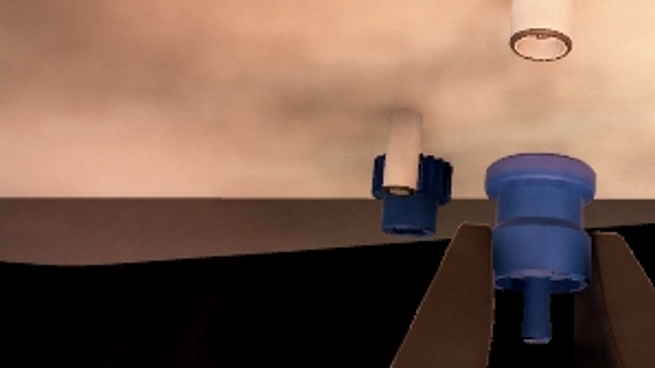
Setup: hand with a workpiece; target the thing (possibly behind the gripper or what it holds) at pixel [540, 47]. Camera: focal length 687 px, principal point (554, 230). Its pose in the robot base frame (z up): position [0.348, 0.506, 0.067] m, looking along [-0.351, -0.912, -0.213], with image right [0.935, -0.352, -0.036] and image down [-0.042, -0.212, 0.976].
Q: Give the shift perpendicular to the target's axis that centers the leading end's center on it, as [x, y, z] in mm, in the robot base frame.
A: [0.0, 1.9, 0.0]

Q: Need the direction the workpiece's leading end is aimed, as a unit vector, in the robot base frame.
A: [-0.03, -0.05, -1.00]

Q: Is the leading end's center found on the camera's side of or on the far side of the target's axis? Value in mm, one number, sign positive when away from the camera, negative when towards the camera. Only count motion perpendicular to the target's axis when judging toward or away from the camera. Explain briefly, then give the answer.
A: Leading end at (541, 172), target at (540, 47)
Gap along the axis ≈ 16.7 mm
Pushed straight on, it lands at (546, 54)
Its miss has a component of 5.9 px away from the camera
Scale that way ≈ 3.49 px/mm
Offset = 5.9 / 3.49 = 1.7 mm
Answer: 1.7

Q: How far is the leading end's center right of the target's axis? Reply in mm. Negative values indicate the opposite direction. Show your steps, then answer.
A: Leading end at (541, 172), target at (540, 47)
Gap along the axis ≈ 16.7 mm
Pushed straight on, it lands at (546, 54)
Its miss has a component of 5.5 px right
Scale that way ≈ 7.48 px/mm
Offset = 5.5 / 7.48 = 0.7 mm
Answer: 0.7

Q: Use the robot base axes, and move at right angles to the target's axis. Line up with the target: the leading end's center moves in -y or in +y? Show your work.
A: Move right ≈ -0.7 mm, along [0.92, -0.38, 0.00]
Move away from the camera ≈ -1.7 mm, along [-0.38, -0.92, 0.00]
y: -0.7 × -0.38 + -1.7 × -0.92 = 1.8 mm
Answer: +y

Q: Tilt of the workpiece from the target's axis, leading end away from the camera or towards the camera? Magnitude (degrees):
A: 4° away
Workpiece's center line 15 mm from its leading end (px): (537, 286)
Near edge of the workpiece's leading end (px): (542, 151)
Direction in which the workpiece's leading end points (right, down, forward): [0.02, -0.96, 0.27]
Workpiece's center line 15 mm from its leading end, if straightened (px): (536, 287)
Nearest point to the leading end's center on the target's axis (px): (535, 168)
